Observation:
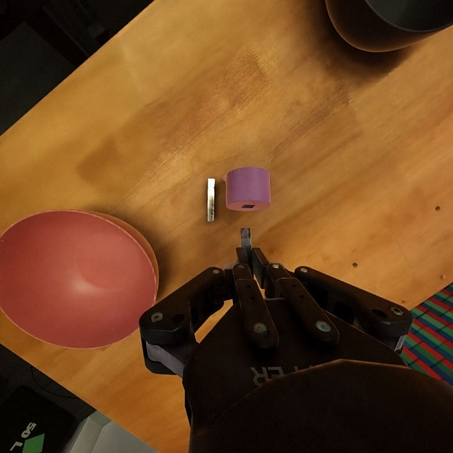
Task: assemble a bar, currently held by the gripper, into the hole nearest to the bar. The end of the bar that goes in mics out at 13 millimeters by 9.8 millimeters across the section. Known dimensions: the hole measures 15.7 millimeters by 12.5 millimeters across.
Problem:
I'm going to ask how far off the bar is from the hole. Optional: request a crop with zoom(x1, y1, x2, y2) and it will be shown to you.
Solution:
zoom(200, 180, 300, 280)
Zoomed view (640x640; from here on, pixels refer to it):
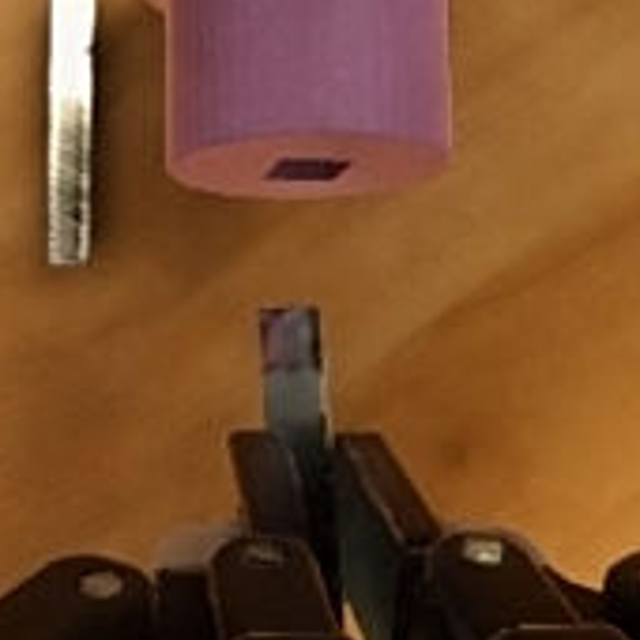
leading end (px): (291, 316)
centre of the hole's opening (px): (307, 170)
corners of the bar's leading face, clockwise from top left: (257, 308), (318, 304), (323, 324), (266, 328)
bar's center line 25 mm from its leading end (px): (299, 473)
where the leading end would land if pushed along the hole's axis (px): (288, 166)

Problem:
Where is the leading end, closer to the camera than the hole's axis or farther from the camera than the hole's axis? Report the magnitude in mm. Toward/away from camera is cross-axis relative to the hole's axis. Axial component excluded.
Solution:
Can't tell exactly from this view: probably between 11 mm closer and 1 mm farther. A closer look or another angle would help.

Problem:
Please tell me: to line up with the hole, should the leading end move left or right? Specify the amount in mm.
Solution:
right, 3 mm

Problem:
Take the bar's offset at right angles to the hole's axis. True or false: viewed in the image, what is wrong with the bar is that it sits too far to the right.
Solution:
False

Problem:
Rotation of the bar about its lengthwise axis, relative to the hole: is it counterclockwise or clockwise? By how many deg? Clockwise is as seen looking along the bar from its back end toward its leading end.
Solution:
counterclockwise, 17 deg

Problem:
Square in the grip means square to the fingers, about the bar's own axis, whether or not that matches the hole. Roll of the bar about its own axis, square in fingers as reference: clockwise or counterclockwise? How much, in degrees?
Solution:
counterclockwise, 14 deg

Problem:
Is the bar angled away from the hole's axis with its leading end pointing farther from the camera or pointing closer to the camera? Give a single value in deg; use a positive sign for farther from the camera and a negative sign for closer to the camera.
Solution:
+9
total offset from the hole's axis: 4 mm
